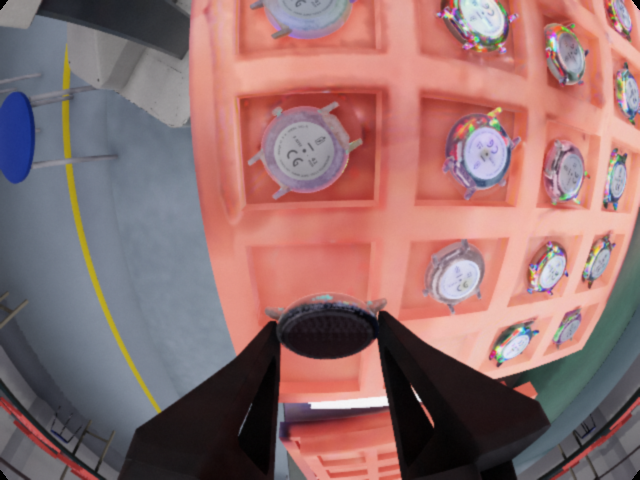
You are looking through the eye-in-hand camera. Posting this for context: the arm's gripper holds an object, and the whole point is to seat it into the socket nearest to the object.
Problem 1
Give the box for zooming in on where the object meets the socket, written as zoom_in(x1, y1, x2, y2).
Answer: zoom_in(220, 160, 490, 430)
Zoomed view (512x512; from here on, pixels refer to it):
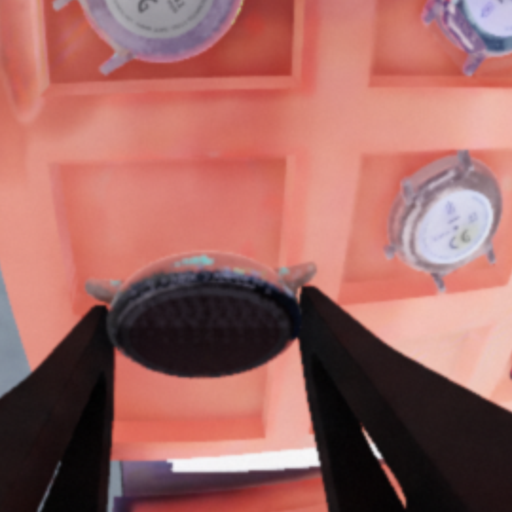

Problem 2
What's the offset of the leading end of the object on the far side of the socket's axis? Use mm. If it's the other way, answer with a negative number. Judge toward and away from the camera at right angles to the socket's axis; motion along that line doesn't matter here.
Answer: -7

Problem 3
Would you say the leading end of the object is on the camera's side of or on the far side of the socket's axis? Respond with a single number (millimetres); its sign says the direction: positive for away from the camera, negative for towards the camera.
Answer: -7

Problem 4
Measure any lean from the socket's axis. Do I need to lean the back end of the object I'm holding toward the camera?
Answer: Yes.

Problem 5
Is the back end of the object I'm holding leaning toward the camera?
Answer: No.

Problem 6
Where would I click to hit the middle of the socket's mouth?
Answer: x=173, y=244

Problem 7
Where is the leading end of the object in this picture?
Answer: x=203, y=298

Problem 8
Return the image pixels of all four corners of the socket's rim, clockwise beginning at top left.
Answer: x=45, y=160, x=296, y=153, x=283, y=310, x=73, y=315

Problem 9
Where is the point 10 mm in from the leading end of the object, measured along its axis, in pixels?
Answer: x=204, y=334

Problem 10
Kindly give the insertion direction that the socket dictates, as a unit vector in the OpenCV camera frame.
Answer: [-0.01, -0.40, 0.92]

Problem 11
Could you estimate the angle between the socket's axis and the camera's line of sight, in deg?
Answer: 34

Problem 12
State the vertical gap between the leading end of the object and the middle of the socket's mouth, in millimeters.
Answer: 33

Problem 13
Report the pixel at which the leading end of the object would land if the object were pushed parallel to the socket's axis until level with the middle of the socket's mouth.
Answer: x=200, y=224

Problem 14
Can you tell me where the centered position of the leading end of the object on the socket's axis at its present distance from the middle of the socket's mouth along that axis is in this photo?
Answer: x=171, y=320

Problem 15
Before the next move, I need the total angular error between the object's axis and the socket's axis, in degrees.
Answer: 14
